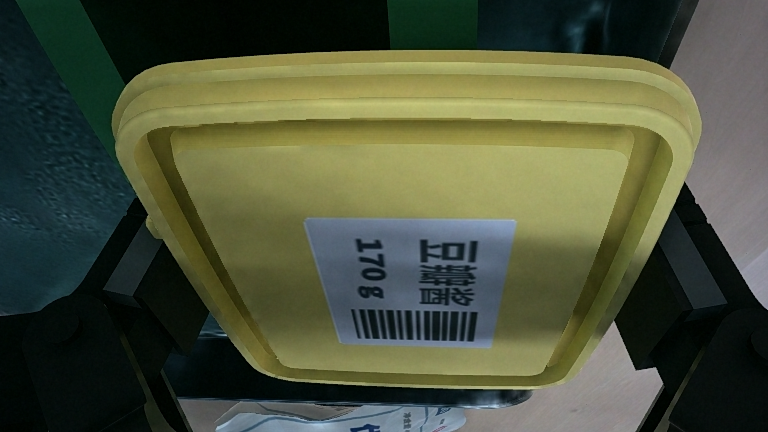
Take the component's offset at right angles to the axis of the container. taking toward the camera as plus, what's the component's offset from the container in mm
-5 mm
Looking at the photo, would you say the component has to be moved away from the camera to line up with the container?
No
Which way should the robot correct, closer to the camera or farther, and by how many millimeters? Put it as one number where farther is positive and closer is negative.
-5 mm
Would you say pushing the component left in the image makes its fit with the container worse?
No
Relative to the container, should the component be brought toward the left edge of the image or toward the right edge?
It should be brought toward the left edge.
